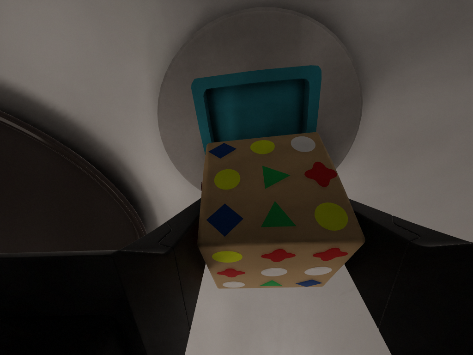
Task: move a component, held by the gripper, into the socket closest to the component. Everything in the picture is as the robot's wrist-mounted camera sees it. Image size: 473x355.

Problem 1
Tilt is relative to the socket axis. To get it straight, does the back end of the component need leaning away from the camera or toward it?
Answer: Toward the camera

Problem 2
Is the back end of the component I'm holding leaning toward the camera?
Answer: No.

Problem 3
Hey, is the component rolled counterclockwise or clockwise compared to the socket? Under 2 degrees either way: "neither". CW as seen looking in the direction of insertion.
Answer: neither

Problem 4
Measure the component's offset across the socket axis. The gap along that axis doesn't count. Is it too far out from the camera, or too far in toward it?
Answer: Too far out from the camera, 18 mm.

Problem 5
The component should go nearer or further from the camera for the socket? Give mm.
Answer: Nearer, 18 mm.

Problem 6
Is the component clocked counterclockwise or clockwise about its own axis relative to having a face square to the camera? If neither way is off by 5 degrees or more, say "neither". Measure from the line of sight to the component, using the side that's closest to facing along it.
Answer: neither

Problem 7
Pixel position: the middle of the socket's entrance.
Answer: [257, 134]

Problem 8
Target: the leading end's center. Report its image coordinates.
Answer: [262, 173]

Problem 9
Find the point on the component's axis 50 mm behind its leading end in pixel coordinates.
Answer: [272, 256]

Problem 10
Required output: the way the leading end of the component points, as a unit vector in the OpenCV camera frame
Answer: [-0.01, -0.75, 0.66]

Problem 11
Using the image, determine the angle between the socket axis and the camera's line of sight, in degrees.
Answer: 24 degrees

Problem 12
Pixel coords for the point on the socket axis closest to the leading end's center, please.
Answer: [259, 146]

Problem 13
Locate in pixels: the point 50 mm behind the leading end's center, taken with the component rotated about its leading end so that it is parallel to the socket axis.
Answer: [273, 242]
